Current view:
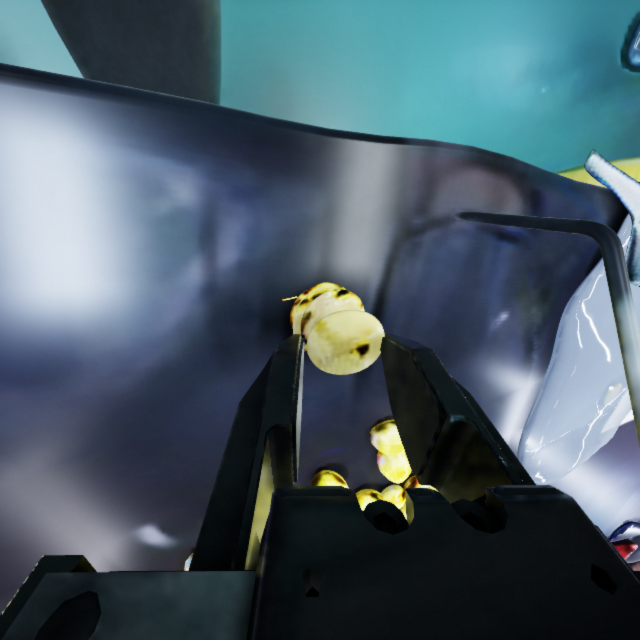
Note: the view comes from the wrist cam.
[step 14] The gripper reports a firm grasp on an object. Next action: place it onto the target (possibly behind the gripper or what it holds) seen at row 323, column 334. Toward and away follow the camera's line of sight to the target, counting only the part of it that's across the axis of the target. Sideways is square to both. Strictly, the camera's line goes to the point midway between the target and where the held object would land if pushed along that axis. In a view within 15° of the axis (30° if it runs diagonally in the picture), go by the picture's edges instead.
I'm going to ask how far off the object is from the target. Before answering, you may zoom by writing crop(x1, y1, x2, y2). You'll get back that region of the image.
crop(280, 250, 440, 410)
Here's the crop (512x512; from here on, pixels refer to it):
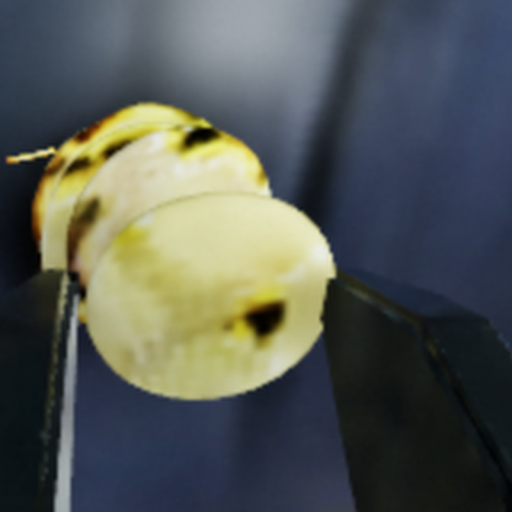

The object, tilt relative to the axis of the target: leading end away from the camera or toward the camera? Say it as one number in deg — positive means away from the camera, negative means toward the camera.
3

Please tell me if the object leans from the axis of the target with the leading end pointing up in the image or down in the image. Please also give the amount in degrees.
up, 17°

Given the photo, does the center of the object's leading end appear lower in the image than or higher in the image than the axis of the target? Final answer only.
lower

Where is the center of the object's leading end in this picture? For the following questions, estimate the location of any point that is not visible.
(208, 292)

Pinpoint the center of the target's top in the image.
(175, 235)

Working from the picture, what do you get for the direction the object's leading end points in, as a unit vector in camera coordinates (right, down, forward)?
[-0.12, -0.52, 0.85]

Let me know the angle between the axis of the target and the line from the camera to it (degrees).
33°

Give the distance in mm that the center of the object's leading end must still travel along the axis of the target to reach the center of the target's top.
15.7 mm

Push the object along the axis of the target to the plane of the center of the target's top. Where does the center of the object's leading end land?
(161, 248)

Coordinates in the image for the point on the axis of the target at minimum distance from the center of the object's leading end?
(224, 278)
